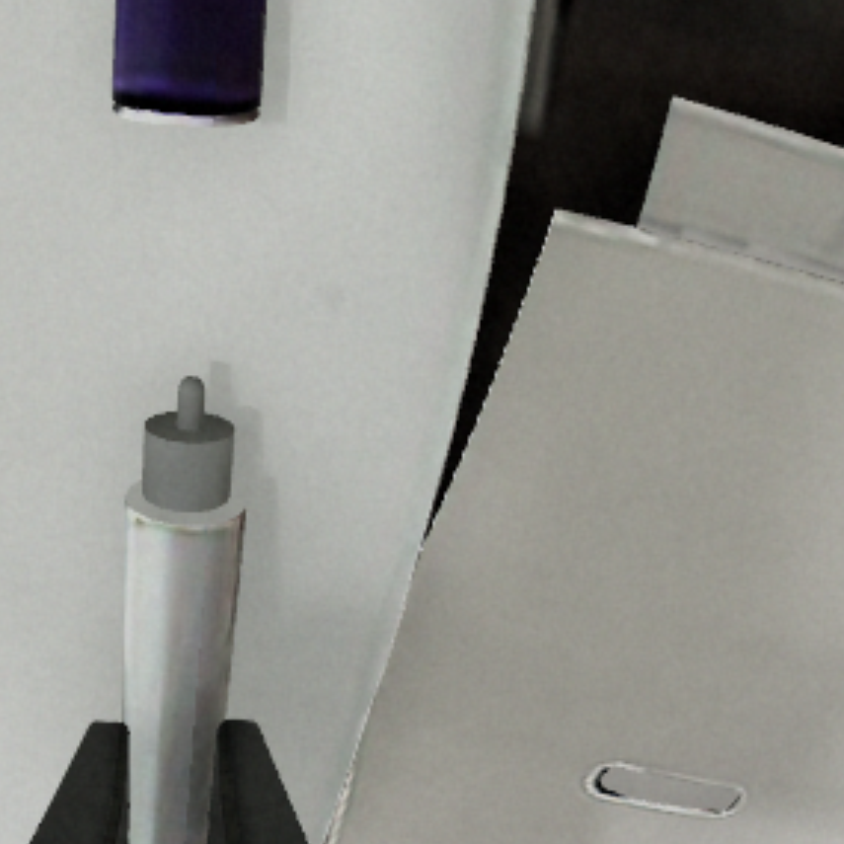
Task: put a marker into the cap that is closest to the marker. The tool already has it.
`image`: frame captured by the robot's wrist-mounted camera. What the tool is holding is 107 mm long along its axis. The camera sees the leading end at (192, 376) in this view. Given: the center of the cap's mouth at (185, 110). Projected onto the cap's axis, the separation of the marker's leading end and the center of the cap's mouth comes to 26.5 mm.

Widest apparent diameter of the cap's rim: 122 px
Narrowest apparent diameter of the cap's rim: 25 px
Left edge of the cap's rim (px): (124, 108)
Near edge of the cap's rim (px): (184, 124)
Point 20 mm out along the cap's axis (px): (176, 316)
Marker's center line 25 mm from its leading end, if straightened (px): (181, 561)
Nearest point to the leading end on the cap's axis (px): (174, 374)
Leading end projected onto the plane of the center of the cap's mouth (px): (206, 112)

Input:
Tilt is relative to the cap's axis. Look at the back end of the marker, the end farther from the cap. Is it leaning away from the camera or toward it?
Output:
Toward it

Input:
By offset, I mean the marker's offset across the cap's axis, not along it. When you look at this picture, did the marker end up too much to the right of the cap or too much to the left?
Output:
right

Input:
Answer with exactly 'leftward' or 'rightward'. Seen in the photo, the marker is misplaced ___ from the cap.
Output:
rightward
